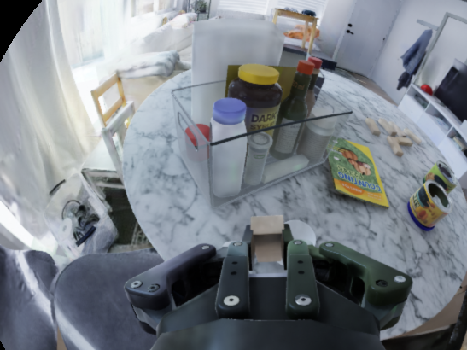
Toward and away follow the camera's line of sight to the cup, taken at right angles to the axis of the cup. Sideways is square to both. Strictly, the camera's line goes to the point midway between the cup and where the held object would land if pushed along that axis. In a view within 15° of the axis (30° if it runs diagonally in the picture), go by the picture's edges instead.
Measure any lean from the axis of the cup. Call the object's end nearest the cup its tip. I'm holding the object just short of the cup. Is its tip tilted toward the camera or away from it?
Away from the camera.

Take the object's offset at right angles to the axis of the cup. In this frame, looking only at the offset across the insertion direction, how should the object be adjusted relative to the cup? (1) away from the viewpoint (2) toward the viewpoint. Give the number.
1

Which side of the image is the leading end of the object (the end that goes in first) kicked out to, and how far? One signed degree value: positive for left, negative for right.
-8°

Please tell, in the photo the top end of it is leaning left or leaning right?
left

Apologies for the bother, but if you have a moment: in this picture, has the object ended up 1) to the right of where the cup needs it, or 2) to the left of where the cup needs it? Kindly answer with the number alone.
2

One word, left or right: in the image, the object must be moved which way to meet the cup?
right
